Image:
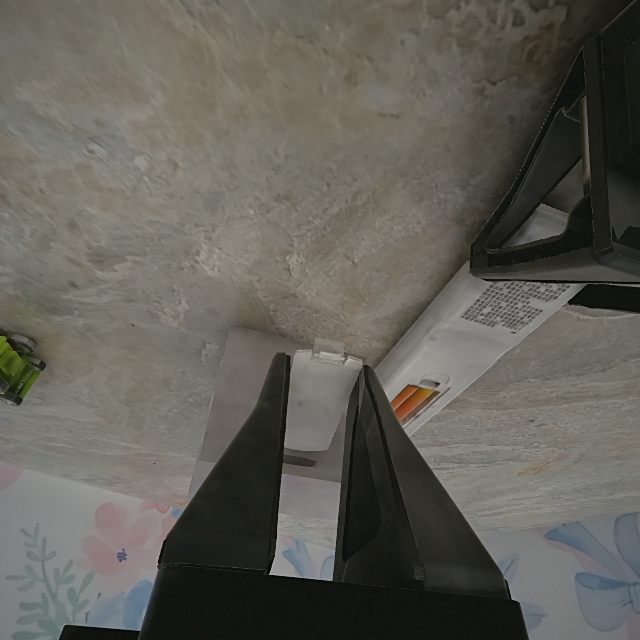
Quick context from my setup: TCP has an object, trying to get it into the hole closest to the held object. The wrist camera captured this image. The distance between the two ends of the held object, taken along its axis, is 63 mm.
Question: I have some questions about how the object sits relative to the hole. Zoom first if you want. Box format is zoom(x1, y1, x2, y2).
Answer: zoom(230, 300, 430, 500)
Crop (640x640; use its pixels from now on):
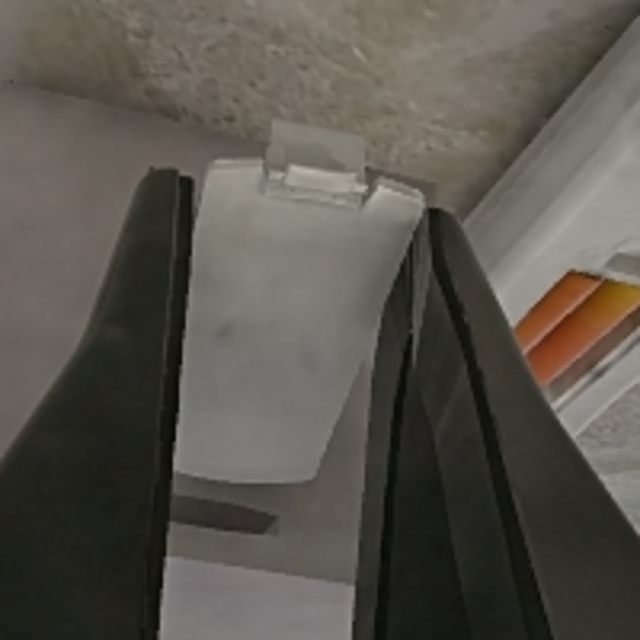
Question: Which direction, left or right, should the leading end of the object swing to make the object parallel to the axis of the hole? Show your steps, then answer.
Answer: Leading end at [224, 473]
50 mm back along its center line: [298, 242]
If it were straight, that would be at [354, 307]
The difference has a component of 53.0 px left
At about 8.35 px/mm, that's 53.0 / 8.35 = 6.3 mm
Its rear end leans asin(6.3 / 50) = 7° that way, so its leading end points right
Answer: left
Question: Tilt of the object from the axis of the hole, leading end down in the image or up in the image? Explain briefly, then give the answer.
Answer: Leading end at [224, 473]
50 mm back along its center line: [298, 242]
If it were straight, that would be at [354, 307]
The difference has a component of 59.2 px up in the image
At about 7.66 px/mm, that's 59.2 / 7.66 = 7.7 mm
Its rear end leans asin(7.7 / 50) = 9° that way, so its leading end points down in the image
Answer: down
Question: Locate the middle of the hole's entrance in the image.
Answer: [194, 511]
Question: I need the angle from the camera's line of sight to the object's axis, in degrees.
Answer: 32°
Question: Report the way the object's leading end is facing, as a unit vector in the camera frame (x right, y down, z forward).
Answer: [-0.20, 0.74, 0.64]
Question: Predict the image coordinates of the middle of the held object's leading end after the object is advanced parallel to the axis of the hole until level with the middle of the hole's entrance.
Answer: [201, 503]
